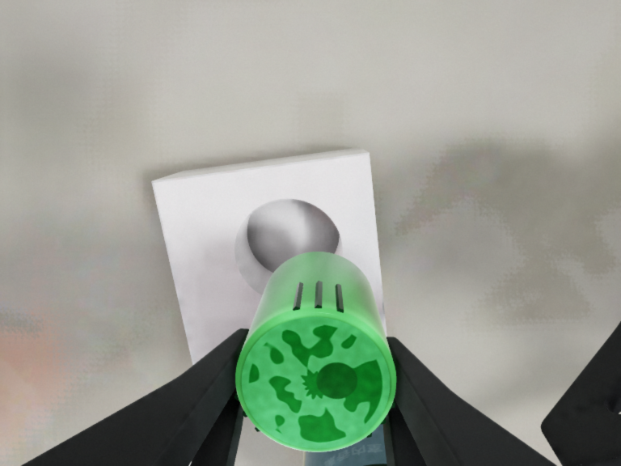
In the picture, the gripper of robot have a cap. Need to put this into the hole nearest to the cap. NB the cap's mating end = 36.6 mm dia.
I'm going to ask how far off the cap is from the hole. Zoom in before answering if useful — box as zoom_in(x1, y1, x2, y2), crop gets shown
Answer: zoom_in(210, 190, 480, 460)
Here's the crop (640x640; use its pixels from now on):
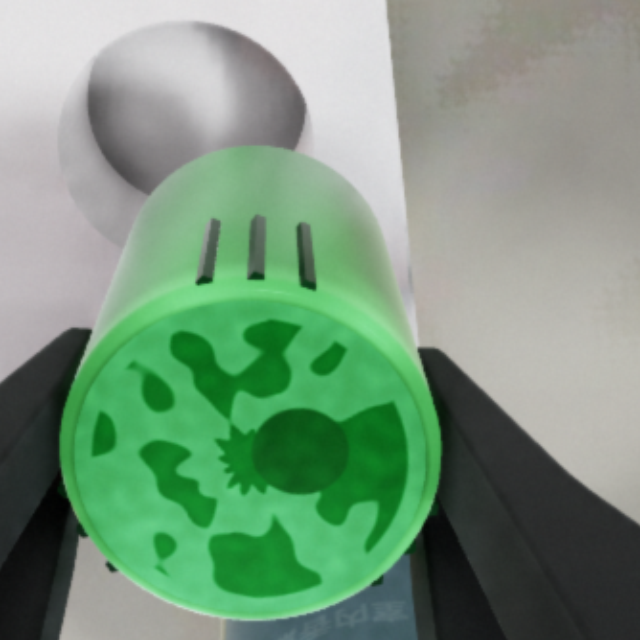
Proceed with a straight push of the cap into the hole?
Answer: Not yet. Shift the cap 12.4 mm to the left and 10.6 mm nearer to the camera. Then push it straight in.
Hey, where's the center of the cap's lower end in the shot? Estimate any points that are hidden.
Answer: (256, 270)
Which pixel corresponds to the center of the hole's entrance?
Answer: (185, 147)
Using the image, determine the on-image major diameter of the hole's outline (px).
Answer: 257
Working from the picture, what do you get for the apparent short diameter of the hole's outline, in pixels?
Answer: 244
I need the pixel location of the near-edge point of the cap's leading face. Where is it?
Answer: (272, 145)
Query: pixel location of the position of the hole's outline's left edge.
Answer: (57, 132)
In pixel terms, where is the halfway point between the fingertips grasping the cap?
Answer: (251, 381)
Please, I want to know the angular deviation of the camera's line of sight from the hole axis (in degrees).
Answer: 18
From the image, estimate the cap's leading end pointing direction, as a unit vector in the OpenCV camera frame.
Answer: [0.03, -0.24, 0.97]
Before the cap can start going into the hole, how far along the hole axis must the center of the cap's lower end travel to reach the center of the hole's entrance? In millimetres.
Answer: 19.4 mm
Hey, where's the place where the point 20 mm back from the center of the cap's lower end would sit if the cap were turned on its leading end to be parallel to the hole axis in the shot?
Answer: (255, 340)
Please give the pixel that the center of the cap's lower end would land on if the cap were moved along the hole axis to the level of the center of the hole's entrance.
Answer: (256, 220)
